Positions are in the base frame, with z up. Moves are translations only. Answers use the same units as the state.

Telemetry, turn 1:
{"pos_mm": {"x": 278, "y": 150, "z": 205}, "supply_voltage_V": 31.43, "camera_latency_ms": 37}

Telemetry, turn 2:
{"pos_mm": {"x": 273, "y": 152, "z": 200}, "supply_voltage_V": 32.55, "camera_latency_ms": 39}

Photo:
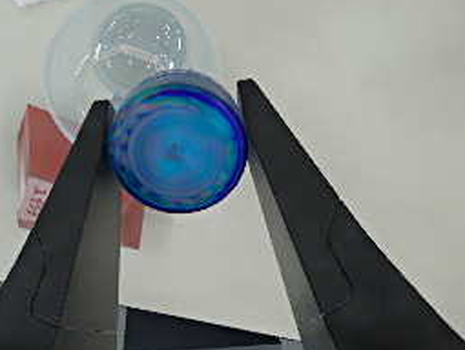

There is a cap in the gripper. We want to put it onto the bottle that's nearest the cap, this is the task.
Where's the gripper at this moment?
{"x": 273, "y": 152, "z": 200}
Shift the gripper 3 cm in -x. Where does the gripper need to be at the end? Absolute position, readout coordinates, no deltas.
{"x": 243, "y": 152, "z": 200}
